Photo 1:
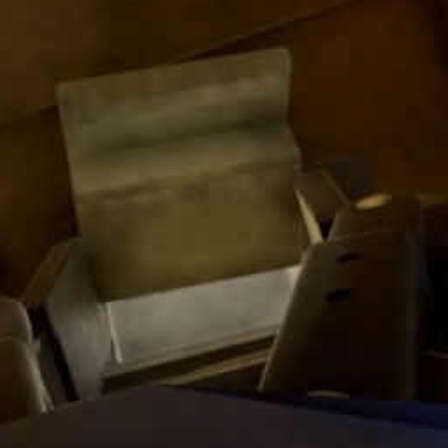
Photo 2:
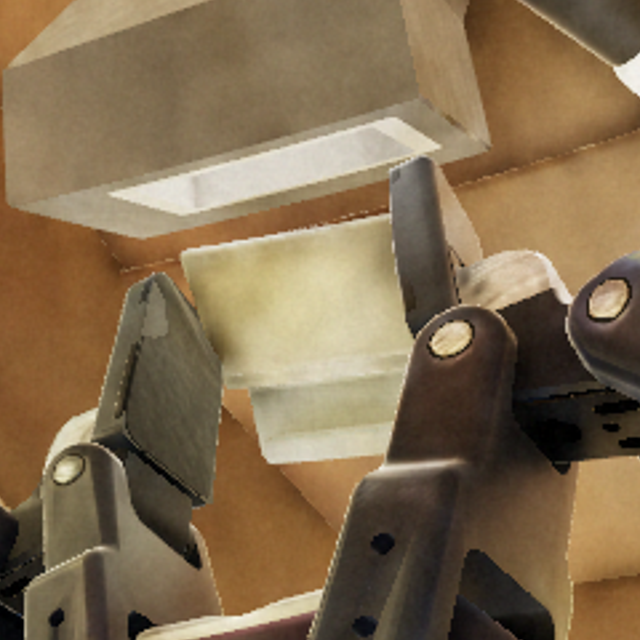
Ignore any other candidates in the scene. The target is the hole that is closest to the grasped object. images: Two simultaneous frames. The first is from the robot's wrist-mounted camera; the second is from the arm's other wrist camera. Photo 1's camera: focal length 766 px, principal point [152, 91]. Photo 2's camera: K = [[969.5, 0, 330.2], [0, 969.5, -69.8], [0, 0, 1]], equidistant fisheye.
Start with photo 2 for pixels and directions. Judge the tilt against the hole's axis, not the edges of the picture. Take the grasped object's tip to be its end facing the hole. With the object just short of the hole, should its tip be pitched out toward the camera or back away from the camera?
Back away from the camera

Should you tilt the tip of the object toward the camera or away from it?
away

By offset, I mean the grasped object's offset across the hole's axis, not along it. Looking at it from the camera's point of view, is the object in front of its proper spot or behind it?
behind

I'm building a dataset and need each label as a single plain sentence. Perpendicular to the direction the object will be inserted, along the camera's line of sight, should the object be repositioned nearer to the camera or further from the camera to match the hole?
It should be repositioned nearer to the camera.

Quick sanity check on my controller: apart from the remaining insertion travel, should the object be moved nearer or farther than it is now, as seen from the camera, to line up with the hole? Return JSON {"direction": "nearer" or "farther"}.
{"direction": "nearer"}

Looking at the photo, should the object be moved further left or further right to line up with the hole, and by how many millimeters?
Further left, 5 mm

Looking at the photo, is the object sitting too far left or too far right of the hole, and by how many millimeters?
Too far right, 5 mm

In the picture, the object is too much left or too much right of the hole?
Too much right

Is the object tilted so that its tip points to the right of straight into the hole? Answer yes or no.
no
